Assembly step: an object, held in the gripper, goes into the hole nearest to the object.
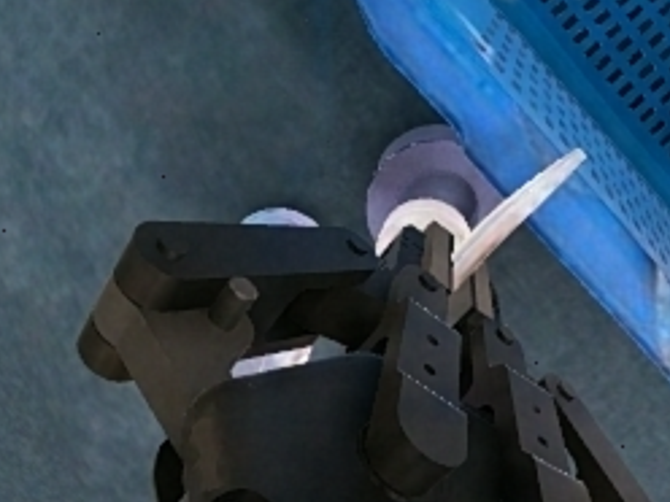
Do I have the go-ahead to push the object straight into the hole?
No. Tilt the object's tail end 3° right and 4° closer to the camera, pivoting on its leading end. Move the object 3.5 mm right and 1.1 mm closer to the camera. Then push it straight in.
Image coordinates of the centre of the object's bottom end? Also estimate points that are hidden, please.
(426, 239)
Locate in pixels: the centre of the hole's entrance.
(436, 210)
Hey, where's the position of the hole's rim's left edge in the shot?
(394, 209)
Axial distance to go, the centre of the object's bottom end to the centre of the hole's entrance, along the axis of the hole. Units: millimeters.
Unclear from this far: roughly 15 to 42 mm. A closer look would settle it.
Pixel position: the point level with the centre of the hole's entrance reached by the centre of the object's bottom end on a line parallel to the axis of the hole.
(427, 213)
